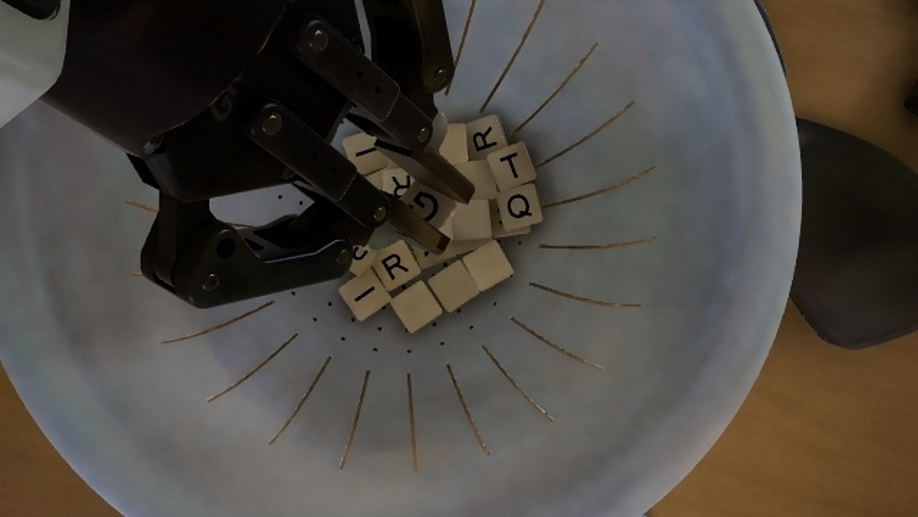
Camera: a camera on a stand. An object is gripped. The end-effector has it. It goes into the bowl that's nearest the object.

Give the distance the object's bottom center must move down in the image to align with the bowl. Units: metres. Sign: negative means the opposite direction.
-0.0052
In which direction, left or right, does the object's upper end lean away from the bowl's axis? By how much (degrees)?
Hard to tell from this view: somewhere between 10 degrees left and 18 degrees right. A closer look or another angle would help.
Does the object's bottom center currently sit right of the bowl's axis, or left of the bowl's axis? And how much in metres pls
Right, 0.0106 m
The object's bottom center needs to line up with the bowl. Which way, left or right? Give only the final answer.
Left
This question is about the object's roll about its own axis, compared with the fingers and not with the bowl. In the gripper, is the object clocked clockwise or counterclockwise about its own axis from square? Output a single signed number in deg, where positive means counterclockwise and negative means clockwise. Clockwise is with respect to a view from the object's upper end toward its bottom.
-12
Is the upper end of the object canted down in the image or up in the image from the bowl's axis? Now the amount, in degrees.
Can't tell exactly from this view: probably between 7 degrees up and 21 degrees down. A closer look or another angle would help.
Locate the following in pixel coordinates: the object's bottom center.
[424, 210]
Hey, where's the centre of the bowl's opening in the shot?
[397, 202]
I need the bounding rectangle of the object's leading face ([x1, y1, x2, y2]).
[389, 175, 460, 245]
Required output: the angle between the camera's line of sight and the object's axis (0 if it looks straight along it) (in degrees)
13 degrees
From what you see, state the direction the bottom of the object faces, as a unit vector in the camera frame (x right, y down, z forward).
[0.04, 0.15, 0.99]
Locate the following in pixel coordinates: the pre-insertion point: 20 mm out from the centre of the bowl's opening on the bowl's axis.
[396, 193]
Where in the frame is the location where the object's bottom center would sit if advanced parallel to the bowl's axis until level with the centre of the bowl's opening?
[424, 215]
